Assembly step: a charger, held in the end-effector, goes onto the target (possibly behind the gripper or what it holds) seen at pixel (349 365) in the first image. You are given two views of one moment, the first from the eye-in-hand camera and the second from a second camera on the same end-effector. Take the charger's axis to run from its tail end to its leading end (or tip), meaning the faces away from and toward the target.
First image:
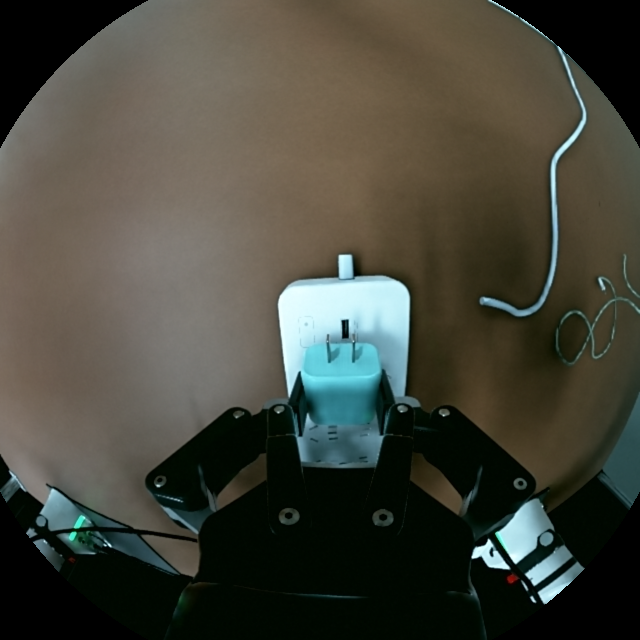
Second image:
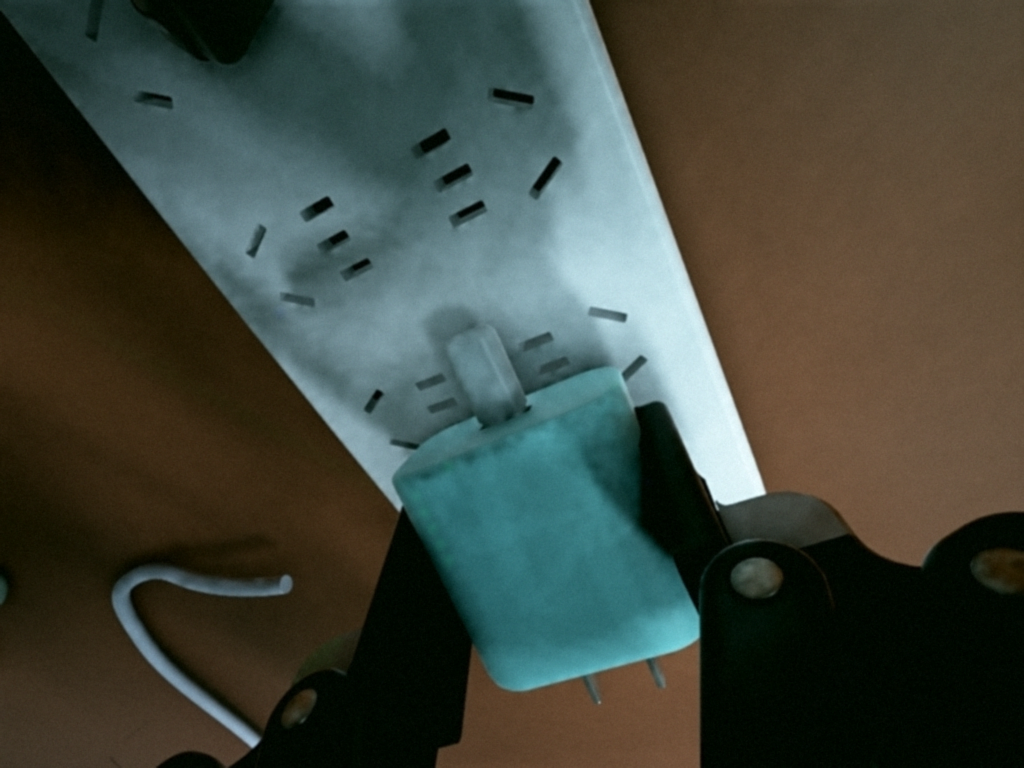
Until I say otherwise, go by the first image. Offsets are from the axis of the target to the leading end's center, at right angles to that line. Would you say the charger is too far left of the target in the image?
Yes
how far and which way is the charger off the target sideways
5.1 mm left
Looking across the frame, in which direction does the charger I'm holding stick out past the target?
To the left.
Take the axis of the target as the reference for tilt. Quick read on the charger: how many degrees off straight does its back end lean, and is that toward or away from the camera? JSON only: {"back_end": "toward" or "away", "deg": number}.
{"back_end": "away", "deg": 17}
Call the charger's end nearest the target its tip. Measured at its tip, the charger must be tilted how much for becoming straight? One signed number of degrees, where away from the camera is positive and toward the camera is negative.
+17°
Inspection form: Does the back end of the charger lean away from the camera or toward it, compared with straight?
The back end leans 17° away from the camera.
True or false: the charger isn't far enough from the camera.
True
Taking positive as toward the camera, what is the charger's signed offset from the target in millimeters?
+5.3 mm
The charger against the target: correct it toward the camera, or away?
away
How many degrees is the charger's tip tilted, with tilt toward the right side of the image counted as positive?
12°
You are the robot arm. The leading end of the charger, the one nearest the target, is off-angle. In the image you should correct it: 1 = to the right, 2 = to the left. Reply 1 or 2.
2
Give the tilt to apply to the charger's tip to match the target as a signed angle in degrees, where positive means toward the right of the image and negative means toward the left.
-12°
